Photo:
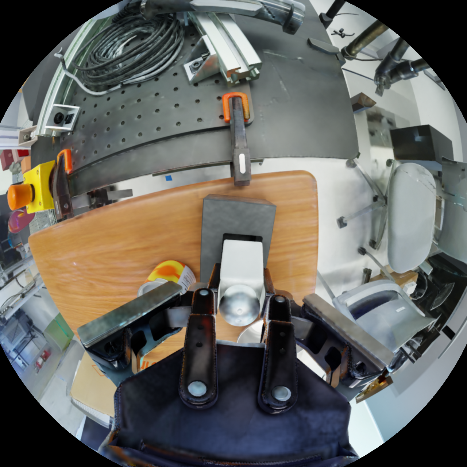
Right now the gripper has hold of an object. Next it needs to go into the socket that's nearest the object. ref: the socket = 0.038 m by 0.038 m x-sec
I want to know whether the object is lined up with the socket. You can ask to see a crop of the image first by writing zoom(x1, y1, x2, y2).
zoom(170, 190, 330, 350)
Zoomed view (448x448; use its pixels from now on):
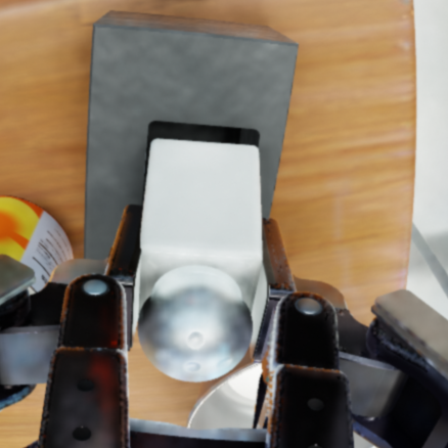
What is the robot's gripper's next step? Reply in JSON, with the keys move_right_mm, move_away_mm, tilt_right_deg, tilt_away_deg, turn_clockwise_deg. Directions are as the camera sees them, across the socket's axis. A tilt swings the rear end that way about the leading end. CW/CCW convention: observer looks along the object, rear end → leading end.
{"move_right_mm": -0.2, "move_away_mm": -2.6, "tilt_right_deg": 6, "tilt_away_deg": -3, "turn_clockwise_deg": 3}
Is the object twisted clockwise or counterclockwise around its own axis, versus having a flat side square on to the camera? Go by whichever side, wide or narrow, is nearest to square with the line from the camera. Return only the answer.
Clockwise
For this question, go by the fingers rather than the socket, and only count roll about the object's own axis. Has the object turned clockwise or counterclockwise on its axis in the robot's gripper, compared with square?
Counterclockwise
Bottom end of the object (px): (201, 188)
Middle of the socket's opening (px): (199, 176)
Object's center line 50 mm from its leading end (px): (197, 281)
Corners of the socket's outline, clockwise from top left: (148, 120), (260, 129), (244, 227), (140, 220)
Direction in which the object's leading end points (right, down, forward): [0.06, -0.36, 0.93]
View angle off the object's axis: 28.7°
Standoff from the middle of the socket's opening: 3.8 mm
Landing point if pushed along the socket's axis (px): (200, 183)
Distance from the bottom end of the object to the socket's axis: 2.6 mm
